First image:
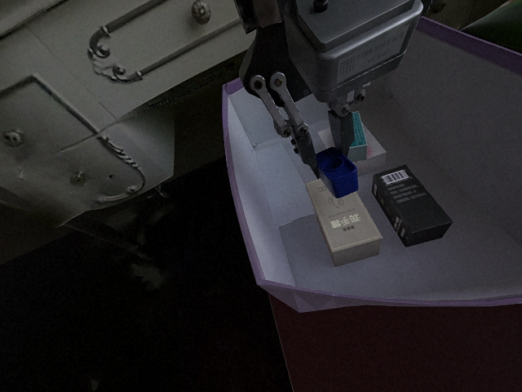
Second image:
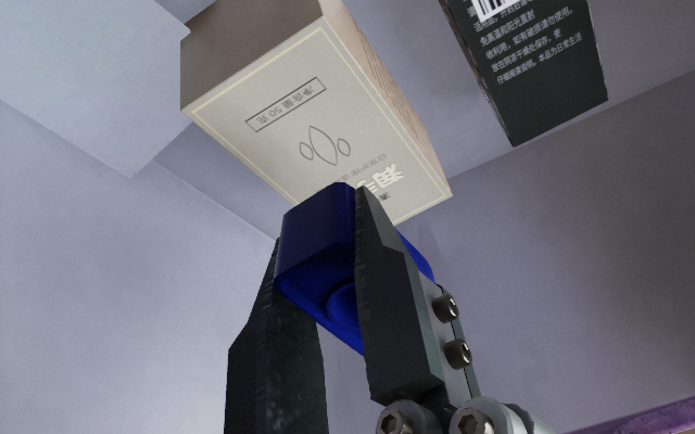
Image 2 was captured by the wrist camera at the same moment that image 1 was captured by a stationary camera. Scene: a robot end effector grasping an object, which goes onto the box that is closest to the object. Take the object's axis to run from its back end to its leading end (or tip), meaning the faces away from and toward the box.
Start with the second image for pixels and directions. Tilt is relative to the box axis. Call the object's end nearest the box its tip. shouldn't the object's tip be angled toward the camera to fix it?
yes
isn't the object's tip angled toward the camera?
no
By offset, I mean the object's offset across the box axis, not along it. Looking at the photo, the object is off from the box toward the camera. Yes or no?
Yes
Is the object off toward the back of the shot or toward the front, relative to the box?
Toward the front
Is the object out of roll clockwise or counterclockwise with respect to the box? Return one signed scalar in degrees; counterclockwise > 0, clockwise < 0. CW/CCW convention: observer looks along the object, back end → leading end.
6.3
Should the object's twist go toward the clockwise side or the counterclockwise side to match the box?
clockwise
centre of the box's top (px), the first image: [338, 206]
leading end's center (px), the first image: [337, 181]
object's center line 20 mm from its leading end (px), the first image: [333, 165]
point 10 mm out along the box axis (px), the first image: [337, 201]
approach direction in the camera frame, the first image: [0.32, 0.57, 0.76]
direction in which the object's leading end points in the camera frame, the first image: [0.39, 0.70, 0.60]
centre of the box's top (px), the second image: [337, 160]
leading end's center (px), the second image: [360, 242]
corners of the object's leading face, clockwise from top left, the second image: [275, 215], [343, 172], [436, 267], [373, 299]
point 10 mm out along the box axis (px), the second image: [342, 182]
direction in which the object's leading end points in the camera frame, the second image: [-0.04, -0.67, 0.74]
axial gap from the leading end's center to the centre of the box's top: 38.1 mm
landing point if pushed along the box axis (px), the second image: [336, 151]
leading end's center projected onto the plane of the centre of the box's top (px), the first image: [339, 203]
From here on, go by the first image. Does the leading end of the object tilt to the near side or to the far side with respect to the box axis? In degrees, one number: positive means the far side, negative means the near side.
-10.9
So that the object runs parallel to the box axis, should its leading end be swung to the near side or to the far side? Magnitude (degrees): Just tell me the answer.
far side, 10.9°
